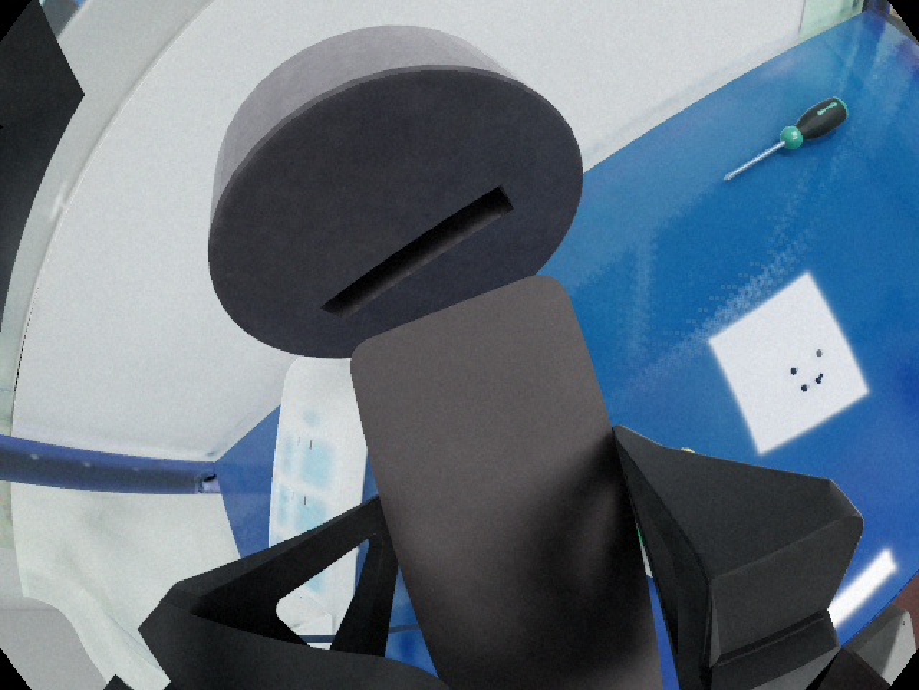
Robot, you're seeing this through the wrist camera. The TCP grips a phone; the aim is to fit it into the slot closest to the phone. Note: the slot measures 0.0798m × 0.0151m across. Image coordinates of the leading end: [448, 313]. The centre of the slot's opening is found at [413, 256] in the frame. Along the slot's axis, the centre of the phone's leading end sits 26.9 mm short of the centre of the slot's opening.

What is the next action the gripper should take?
Swing the phone's rear end 9 degrees to the right and 10 degrees nearer to the camera, pivoting on its leading end. Shift the phone 3 mm to the left. Then push it straight in.
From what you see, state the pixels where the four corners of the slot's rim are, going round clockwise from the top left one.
[319, 307], [501, 184], [514, 208], [344, 319]
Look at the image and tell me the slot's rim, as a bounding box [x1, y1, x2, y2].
[319, 184, 514, 319]
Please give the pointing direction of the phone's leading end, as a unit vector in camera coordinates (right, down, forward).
[-0.26, -0.94, 0.24]
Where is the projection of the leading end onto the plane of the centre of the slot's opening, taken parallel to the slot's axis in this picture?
[421, 254]
